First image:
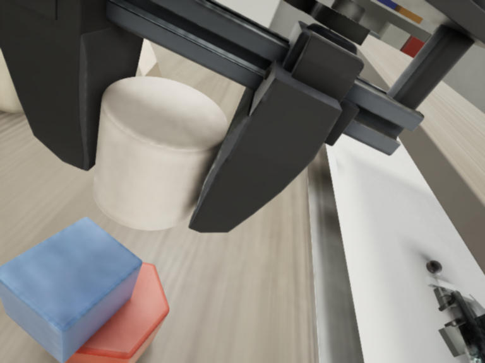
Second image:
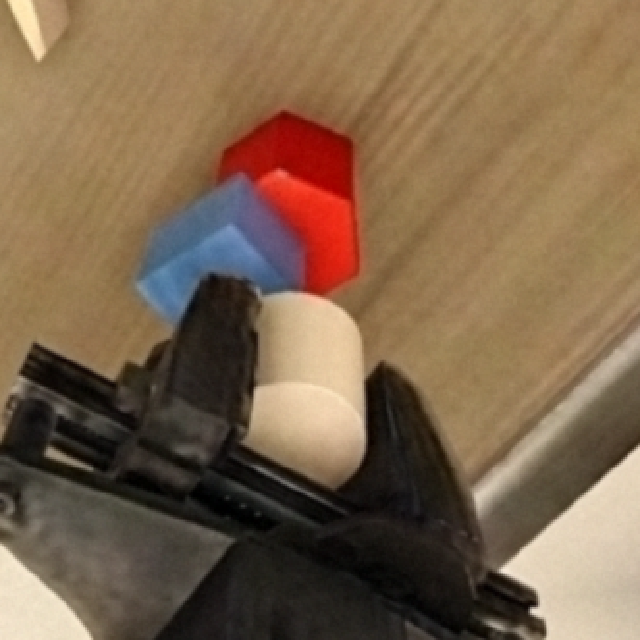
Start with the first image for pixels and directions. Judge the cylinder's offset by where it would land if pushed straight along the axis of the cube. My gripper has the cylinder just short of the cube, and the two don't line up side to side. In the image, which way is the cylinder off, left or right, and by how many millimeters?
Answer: Right, 17.1 mm
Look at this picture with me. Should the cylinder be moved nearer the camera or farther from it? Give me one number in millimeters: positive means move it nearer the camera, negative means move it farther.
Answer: +9.4 mm
